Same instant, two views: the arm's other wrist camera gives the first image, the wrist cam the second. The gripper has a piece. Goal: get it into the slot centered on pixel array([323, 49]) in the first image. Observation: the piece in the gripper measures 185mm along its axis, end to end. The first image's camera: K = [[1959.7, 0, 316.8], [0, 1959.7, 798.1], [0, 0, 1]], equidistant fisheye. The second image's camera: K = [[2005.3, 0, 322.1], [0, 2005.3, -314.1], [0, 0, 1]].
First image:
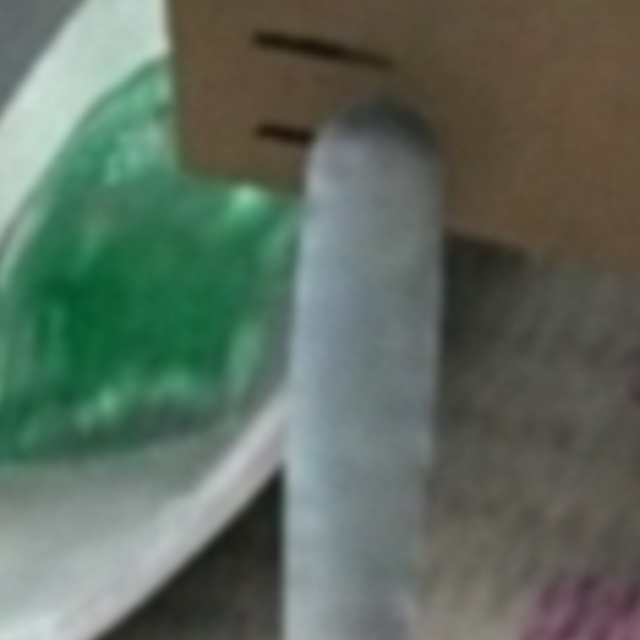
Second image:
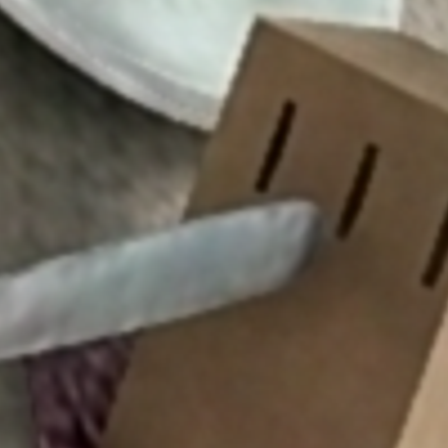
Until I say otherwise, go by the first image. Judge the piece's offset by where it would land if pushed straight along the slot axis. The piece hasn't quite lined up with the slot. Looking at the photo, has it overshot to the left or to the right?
It has overshot to the right.
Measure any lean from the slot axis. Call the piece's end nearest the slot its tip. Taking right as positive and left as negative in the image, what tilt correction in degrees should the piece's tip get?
11°
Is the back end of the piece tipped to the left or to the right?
right
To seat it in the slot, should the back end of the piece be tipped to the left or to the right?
left
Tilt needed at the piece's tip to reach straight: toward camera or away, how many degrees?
Away, 2°
